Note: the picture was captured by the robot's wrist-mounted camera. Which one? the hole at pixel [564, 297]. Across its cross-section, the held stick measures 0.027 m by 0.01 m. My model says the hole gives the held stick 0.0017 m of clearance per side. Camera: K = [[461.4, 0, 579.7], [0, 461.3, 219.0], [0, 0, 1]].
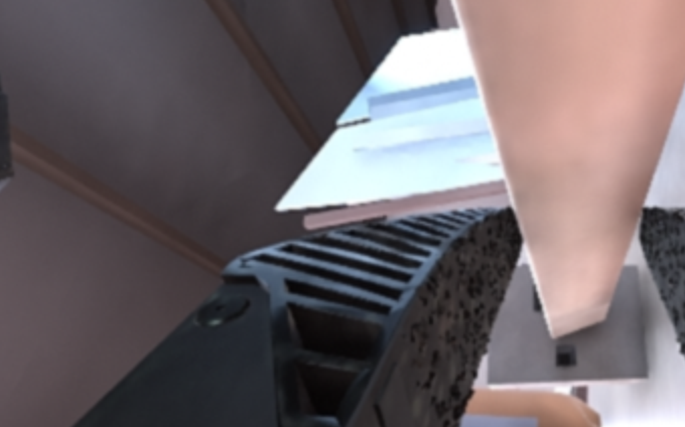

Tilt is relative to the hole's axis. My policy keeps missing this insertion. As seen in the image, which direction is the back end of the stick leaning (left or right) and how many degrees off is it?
Left, 5.7 degrees
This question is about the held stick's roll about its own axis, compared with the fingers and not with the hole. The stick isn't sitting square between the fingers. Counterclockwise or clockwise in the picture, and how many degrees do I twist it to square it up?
Clockwise, 19.7°
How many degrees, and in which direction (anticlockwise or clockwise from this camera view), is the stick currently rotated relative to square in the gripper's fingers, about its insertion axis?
19.7°, anticlockwise
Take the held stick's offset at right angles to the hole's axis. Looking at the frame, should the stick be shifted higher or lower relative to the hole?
Higher
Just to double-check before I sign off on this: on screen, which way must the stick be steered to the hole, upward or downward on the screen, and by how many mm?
Upward, 11.1 mm
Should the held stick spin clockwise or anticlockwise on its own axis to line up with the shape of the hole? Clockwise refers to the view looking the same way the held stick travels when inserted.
clockwise
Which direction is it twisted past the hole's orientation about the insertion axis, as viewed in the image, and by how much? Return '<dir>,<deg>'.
counterclockwise,17.6
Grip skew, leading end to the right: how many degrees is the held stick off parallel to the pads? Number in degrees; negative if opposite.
-0.3
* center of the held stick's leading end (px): [575, 319]
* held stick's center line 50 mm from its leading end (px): [576, 295]
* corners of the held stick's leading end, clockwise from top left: [545, 319], [598, 300], [605, 319], [552, 339]
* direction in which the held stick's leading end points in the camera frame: [-0.01, 0.38, 0.92]
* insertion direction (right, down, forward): [-0.11, 0.39, 0.91]
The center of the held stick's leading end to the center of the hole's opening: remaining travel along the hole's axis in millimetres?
Can't tell exactly from nearly end-on: roughly 0 to 18 mm. A look from the side would help.
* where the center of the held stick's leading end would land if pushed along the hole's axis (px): [575, 320]
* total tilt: 5.7°
